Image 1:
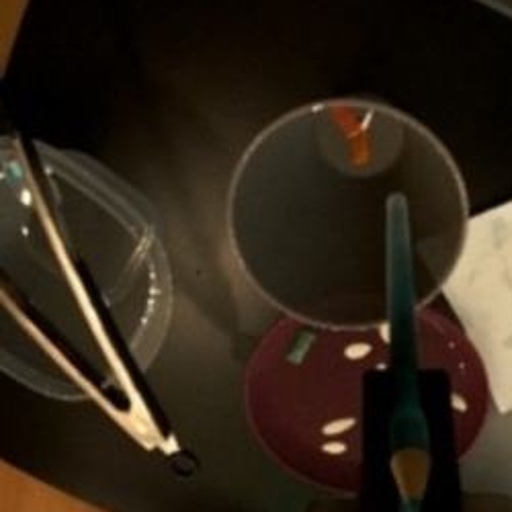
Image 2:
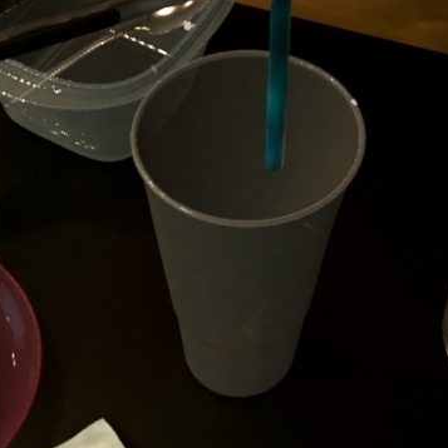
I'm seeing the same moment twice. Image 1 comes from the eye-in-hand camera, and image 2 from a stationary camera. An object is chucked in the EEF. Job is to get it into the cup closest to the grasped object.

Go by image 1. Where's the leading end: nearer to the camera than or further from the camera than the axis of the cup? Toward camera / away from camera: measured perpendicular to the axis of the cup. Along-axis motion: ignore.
nearer

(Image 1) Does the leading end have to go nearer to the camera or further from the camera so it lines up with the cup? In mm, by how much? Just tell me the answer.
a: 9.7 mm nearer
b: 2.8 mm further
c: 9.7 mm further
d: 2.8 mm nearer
c

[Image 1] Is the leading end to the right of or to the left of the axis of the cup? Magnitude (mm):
right, 19.6 mm

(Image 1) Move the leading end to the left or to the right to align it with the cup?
left
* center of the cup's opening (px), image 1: (346, 222)
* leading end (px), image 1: (396, 201)
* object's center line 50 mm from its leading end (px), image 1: (398, 249)
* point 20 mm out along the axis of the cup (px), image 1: (344, 239)
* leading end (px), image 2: (274, 166)
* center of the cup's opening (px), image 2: (247, 132)
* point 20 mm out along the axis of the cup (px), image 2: (248, 99)
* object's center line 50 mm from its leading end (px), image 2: (278, 78)
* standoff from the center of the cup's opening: 0.4 mm
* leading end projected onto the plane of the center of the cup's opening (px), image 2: (274, 166)
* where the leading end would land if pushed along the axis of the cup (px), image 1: (396, 200)

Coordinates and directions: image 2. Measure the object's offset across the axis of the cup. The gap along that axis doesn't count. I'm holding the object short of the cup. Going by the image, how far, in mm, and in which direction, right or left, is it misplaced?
11.7 mm, right

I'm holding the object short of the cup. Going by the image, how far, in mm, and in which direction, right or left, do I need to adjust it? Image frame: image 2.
11.7 mm, left
